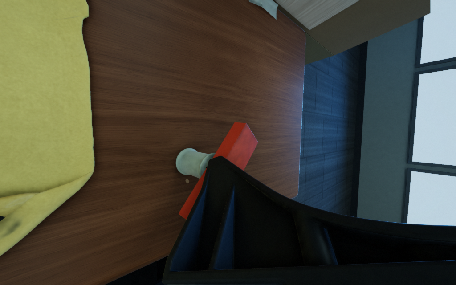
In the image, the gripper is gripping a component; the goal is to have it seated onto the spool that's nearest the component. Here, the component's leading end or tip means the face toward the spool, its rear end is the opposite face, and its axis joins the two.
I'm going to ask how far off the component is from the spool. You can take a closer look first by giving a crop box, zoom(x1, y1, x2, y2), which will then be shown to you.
zoom(110, 80, 270, 240)
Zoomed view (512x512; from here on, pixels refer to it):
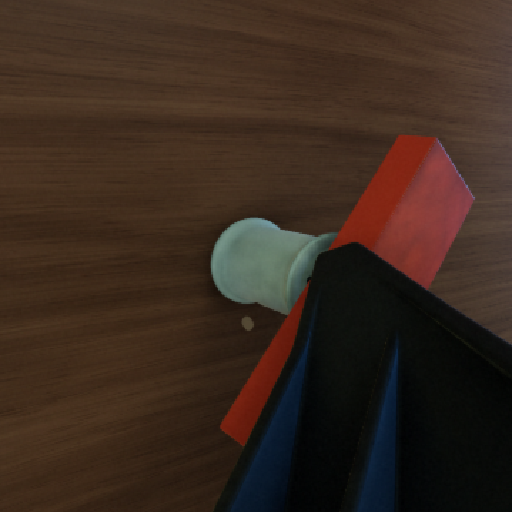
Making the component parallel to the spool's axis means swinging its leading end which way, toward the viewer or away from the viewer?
away
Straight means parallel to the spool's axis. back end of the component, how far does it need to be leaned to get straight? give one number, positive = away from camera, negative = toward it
-9°
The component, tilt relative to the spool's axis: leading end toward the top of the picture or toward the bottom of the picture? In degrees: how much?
up, 2°
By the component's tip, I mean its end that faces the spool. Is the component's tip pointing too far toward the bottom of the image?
No
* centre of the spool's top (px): [333, 285]
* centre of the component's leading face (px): [347, 290]
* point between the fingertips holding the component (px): [369, 277]
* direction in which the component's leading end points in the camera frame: [-0.74, -0.13, 0.67]
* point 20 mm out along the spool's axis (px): [380, 299]
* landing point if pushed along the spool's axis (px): [332, 285]
